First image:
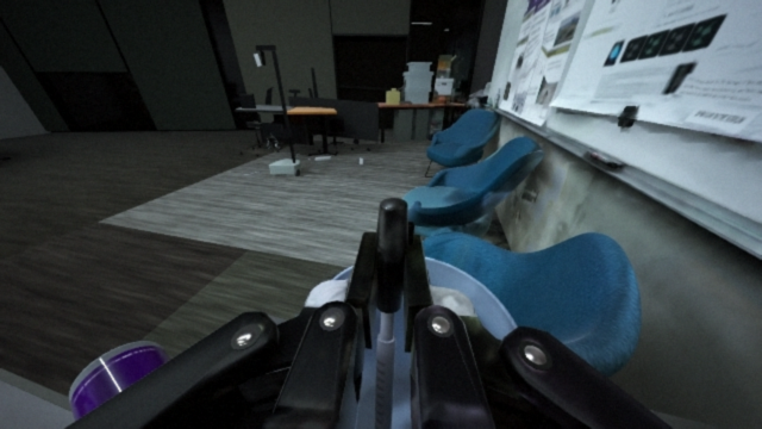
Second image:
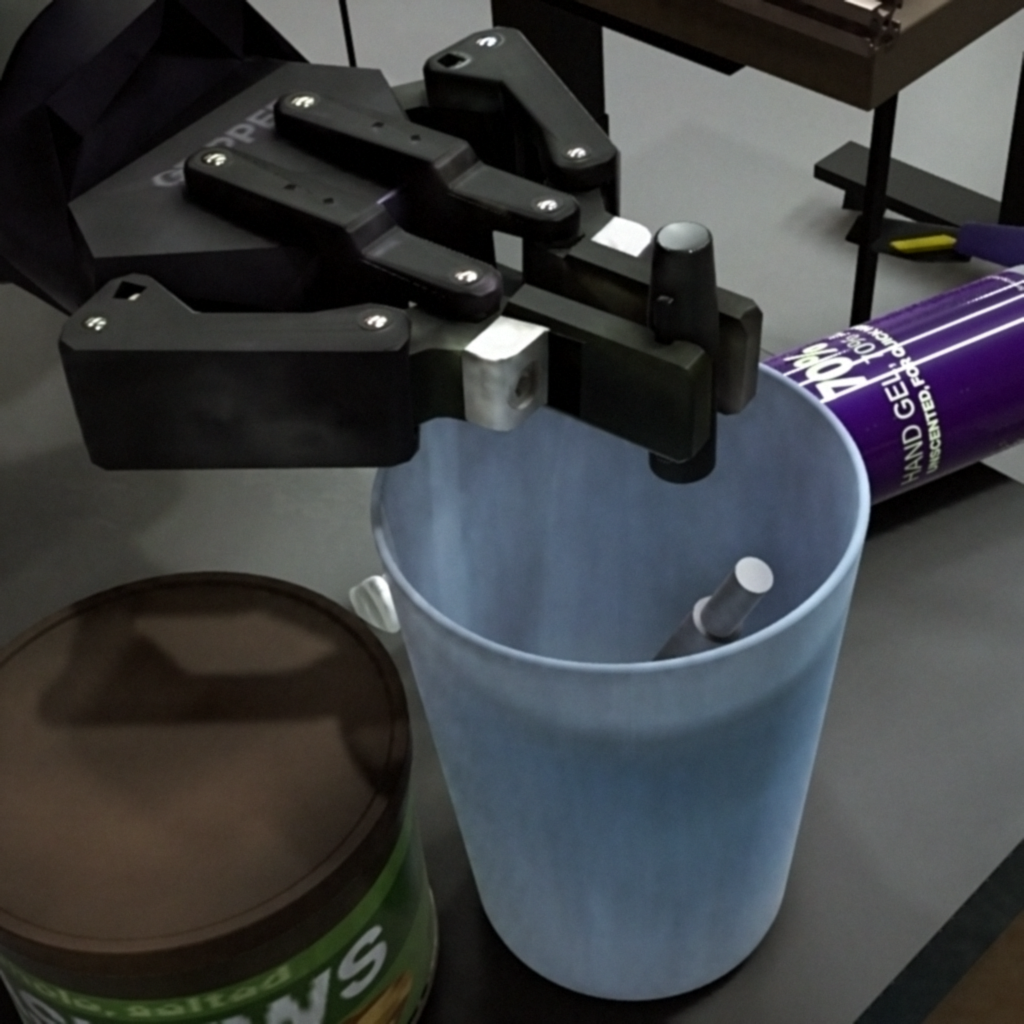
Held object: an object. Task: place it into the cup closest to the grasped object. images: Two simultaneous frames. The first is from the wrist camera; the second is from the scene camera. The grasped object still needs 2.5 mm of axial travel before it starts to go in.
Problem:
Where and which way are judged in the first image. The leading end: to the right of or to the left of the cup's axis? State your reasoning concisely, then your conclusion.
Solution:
Leading end at (388, 302), cup at (409, 323)
Gap along the axis ≈ 2.5 mm
Pushed straight in, it lands at (388, 305)
Its miss has a component of 21.6 px left
Scale that way ≈ 2.3 px/mm
Offset = 21.6 / 2.3 = 9.4 mm
Answer: left
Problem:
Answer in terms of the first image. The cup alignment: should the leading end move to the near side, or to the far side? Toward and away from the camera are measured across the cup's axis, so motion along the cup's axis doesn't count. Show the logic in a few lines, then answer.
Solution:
The first image: leading end at (388, 302), cup at (409, 323)
The second image: leading end at (682, 462), cup at (617, 485)
Let g be the gap along the axis, d the offset away from the first image's camera, and s the offset to the right in the first image
s ≈ -9.4 mm
In the first image it looks 7.4 mm out along the axis: 0.58 g + 0.81 d + 0.06 s = 7.4
In the second image it looks 3.7 mm out along the axis: 0.74 g - 0.4 d - 0.54 s = 3.7
Solving: g = 2.5 mm, d = 8.0 mm
Answer: near side
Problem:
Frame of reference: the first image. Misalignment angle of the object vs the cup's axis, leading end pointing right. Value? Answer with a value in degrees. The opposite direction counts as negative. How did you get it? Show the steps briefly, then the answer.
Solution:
Leading end at (388, 302)
30 mm back along its center line: (391, 248)
If it were straight, that would be at (389, 249)
The difference has a component of 1.3 px right
At about 2.6 px/mm, that's 1.3 / 2.6 = 0.5 mm
Its rear end leans asin(0.5 / 30) = 1° that way, so its leading end points left
Answer: -1
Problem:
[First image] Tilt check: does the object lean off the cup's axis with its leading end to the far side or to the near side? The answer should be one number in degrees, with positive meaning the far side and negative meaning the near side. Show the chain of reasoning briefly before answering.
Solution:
If it were straight, the object would be seen about 39° from end-on
It's seen about 40° from end-on
Its rear end leans 40 - 39 = 1° to the far side, so its leading end points to the near side
Answer: -1
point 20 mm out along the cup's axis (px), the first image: (412, 290)
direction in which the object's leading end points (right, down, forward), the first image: [-0.02, 0.87, 0.49]
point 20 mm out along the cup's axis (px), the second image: (614, 400)
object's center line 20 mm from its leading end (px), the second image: (683, 377)
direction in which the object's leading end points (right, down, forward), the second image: [0.07, 0.72, 0.69]
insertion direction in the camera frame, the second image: [0.07, 0.73, 0.68]
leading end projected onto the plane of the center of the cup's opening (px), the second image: (682, 472)
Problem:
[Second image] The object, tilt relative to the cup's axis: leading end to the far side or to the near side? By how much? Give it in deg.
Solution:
1 degree to the far side
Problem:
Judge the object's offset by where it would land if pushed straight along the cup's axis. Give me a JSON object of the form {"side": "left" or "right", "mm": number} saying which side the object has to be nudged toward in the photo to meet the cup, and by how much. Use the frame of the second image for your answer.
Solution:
{"side": "left", "mm": 11.9}
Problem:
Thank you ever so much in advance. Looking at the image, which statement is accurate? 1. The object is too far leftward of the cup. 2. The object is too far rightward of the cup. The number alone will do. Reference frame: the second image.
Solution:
2
